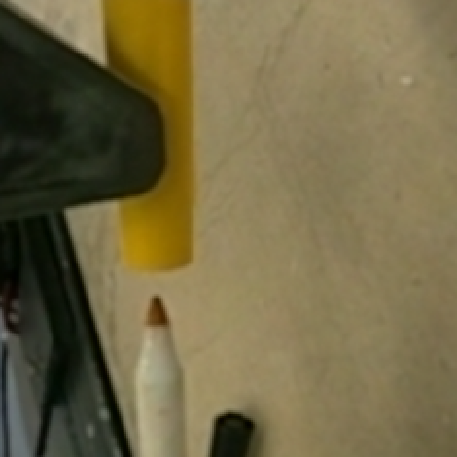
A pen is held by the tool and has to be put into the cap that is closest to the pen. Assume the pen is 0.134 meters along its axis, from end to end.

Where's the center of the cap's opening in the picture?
x=158, y=260
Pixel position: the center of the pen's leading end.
x=156, y=295
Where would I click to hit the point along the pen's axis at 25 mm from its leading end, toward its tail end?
x=163, y=430
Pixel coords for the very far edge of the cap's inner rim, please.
x=157, y=249
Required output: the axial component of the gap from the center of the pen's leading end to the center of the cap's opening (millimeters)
4.9 mm
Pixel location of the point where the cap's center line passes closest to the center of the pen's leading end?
x=159, y=289
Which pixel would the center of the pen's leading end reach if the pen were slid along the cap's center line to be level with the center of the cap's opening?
x=154, y=265
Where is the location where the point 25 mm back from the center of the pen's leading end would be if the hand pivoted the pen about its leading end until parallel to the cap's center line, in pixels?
x=163, y=431
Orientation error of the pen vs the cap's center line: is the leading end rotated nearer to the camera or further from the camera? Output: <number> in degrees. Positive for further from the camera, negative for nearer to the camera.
-1
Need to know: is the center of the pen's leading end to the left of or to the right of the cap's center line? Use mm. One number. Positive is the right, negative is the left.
-0.6
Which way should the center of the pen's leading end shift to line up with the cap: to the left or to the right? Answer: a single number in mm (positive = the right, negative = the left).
0.6
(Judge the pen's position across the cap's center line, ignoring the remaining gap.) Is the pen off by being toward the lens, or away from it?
Toward the lens, 2.3 mm.
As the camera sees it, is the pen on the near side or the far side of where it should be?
the near side
